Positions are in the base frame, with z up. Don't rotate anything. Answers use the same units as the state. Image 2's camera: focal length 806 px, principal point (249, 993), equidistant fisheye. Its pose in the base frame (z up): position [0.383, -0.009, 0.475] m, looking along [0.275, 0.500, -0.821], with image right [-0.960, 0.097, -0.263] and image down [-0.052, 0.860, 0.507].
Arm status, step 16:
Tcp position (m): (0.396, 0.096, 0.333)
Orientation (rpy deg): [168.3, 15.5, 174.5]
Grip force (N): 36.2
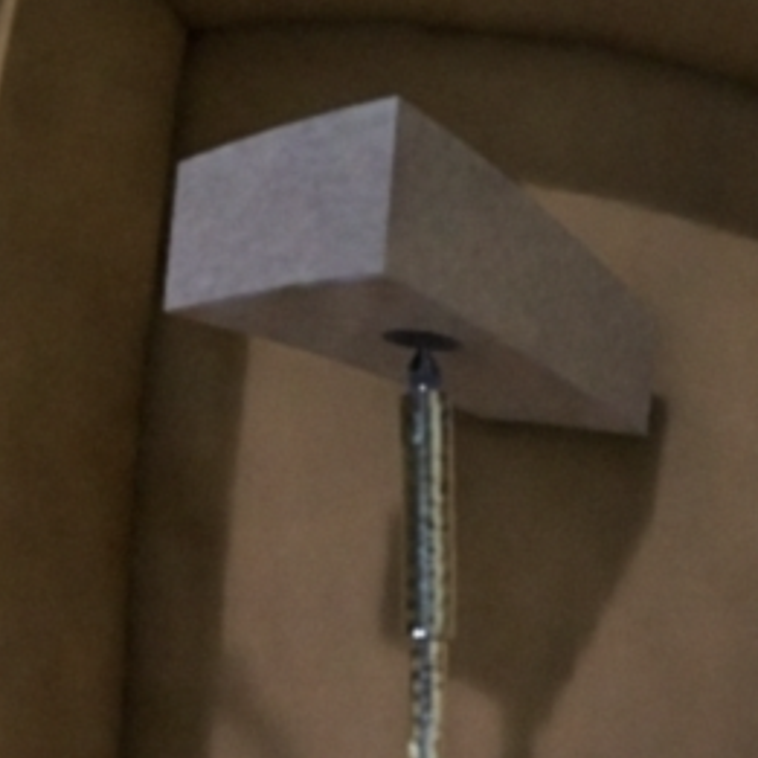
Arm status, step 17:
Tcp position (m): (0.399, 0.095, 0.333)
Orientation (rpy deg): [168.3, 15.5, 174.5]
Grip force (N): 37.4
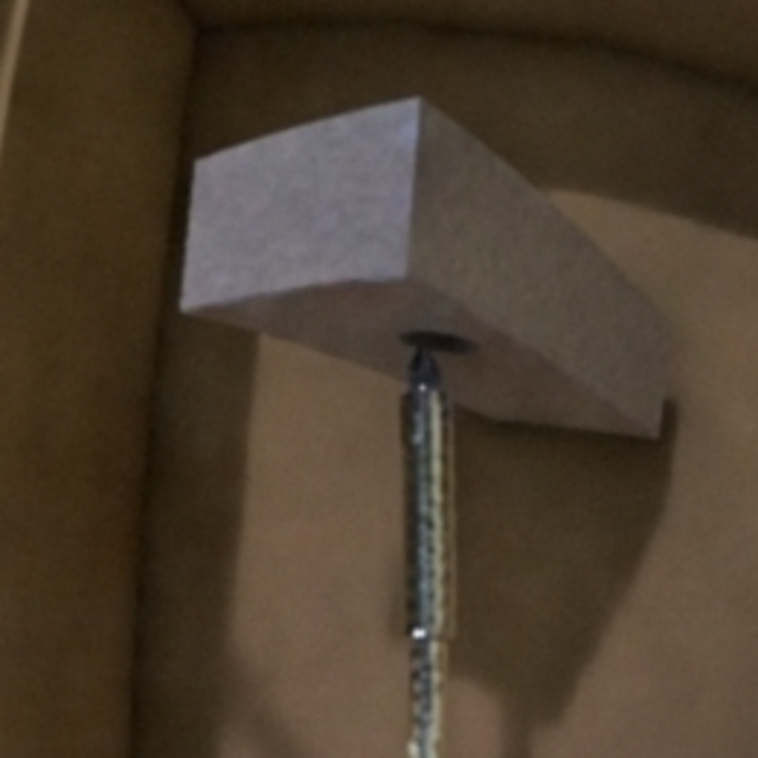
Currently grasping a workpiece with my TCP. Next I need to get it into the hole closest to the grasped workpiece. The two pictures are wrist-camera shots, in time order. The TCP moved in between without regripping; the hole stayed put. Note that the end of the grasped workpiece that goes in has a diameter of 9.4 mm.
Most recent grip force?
37.4 N
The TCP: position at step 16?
(0.396, 0.096, 0.333)
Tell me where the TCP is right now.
(0.399, 0.095, 0.333)
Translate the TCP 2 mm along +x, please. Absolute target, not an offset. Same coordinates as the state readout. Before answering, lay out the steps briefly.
Now at (0.399, 0.095, 0.333)
Move by (0.002, 0.000, 0.000)
x: 0.399 + 0.002 = 0.401
y: 0.095 + 0.000 = 0.095
z: 0.333 + 0.000 = 0.333
=> (0.401, 0.095, 0.333)
